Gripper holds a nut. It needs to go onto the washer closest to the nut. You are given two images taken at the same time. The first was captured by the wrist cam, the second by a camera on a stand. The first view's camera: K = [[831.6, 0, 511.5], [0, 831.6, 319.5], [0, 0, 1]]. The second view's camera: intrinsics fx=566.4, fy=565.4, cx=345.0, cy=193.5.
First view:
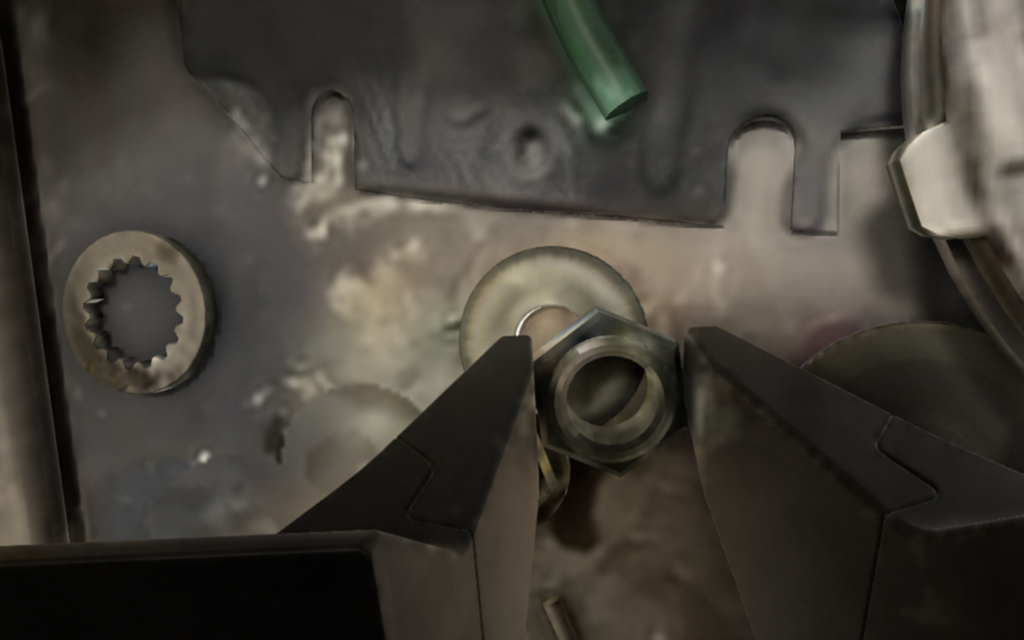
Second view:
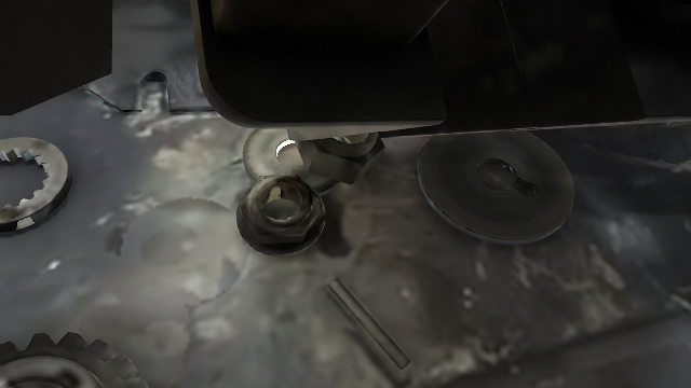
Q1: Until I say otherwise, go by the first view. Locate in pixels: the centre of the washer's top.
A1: (551, 342)

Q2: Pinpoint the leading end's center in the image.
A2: (605, 385)

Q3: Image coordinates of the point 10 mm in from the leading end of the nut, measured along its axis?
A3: (612, 401)

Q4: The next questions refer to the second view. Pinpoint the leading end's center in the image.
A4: (335, 150)

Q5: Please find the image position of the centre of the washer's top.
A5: (297, 152)

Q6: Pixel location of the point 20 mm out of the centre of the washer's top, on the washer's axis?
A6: (298, 98)

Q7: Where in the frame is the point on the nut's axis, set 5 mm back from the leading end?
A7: (340, 137)

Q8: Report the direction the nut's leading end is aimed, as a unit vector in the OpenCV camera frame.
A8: [-0.29, 0.58, 0.76]

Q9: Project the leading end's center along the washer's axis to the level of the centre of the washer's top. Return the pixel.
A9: (333, 163)

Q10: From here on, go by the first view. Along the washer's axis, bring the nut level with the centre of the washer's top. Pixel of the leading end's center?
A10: (609, 380)

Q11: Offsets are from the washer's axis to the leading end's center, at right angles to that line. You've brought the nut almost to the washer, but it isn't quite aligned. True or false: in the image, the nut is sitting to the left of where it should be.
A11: False

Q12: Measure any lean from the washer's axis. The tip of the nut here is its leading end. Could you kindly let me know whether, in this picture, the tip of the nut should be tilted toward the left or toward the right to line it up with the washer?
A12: The tip should be tilted toward the right.

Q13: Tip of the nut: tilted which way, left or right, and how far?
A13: 11° to the left

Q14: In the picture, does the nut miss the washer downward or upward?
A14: It misses downward in the picture.

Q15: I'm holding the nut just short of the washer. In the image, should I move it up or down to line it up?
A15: up

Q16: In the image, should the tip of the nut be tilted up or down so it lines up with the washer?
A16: down

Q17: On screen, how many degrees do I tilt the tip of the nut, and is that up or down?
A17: 3°, down
